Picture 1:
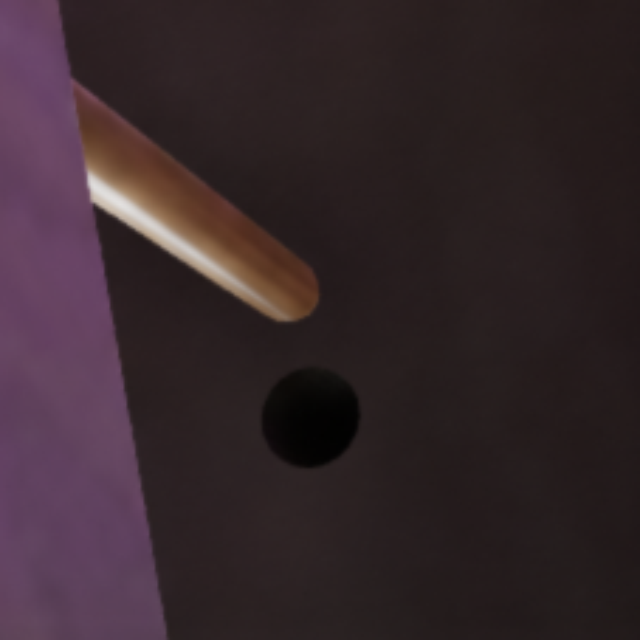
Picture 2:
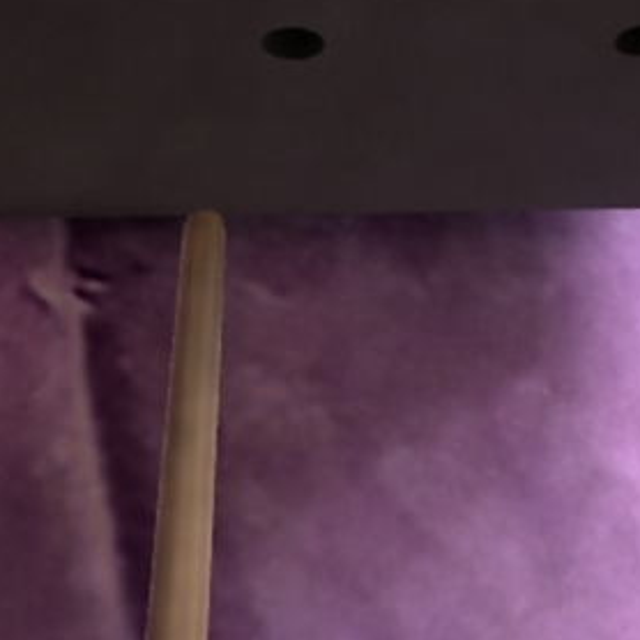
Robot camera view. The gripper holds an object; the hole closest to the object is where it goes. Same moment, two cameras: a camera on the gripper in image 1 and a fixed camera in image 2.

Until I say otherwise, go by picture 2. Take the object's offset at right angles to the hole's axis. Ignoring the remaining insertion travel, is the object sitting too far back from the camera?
No.
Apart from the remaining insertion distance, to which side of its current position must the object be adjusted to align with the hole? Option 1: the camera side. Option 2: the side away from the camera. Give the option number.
2
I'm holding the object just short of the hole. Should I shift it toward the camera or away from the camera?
I should shift it away from the camera.
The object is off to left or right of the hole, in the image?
Left
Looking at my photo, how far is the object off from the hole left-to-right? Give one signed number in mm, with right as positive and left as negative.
-8.4 mm
